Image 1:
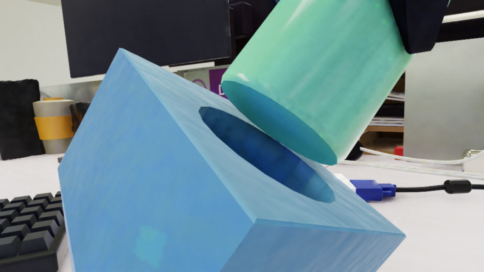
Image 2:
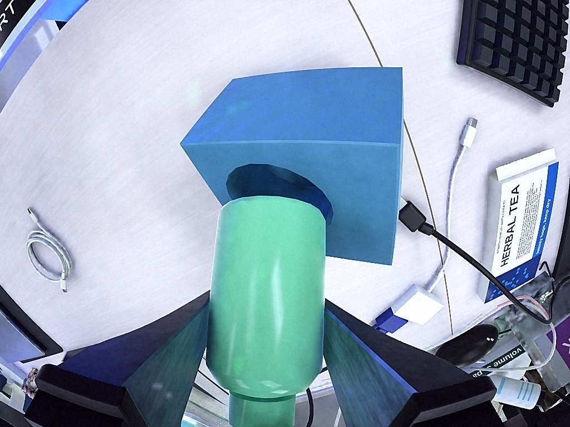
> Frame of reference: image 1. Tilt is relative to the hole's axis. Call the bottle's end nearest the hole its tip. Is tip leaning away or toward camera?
toward
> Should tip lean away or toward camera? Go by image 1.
away
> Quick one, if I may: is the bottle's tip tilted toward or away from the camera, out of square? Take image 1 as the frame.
Toward
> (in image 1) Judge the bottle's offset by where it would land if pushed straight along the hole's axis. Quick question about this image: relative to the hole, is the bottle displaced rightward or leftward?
It's displaced leftward.
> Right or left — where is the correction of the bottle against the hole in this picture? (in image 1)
Right
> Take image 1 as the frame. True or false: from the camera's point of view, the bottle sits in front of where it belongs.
True
